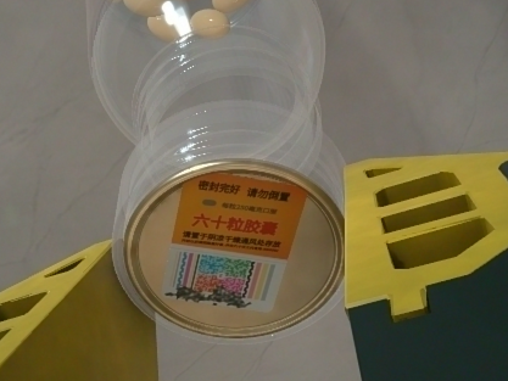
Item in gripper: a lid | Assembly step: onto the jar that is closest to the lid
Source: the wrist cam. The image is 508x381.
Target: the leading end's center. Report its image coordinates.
(235, 201)
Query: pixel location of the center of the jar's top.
(233, 147)
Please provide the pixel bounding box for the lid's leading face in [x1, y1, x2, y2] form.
[119, 98, 351, 289]
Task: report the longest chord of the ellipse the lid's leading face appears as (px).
231 px
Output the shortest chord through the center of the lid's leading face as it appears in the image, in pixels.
189 px
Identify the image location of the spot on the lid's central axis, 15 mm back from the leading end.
(237, 257)
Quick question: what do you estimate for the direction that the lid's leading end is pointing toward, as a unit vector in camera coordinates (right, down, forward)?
[-0.02, -0.57, 0.82]
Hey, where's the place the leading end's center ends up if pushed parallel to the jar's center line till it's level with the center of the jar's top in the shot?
(222, 148)
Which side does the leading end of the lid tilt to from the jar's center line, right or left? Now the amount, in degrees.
right, 7°
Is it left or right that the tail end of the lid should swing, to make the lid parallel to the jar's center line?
right
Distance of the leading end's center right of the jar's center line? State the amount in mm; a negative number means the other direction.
-2.0
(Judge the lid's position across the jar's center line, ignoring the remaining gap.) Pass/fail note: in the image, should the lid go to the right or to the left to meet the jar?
To the right
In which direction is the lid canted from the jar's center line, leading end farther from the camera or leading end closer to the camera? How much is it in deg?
farther, 5°
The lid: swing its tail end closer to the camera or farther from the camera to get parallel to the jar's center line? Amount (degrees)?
farther, 5°
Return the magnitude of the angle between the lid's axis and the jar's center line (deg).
9°
